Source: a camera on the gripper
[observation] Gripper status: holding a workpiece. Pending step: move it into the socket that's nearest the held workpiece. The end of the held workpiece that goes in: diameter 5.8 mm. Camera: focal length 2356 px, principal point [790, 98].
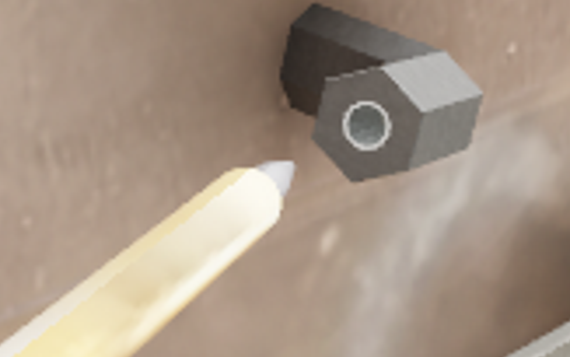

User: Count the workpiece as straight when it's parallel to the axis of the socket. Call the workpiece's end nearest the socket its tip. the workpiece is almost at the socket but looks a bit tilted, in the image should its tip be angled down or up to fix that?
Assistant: its tip should be angled down.
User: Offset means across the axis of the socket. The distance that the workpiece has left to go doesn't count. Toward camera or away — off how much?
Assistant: 1.3 mm toward the camera.
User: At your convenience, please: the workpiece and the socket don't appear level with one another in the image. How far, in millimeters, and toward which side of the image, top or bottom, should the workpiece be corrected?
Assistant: Toward the top, 2.5 mm
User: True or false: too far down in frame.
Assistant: True
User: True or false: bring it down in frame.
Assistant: False
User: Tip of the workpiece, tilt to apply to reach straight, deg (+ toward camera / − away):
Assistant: 9°
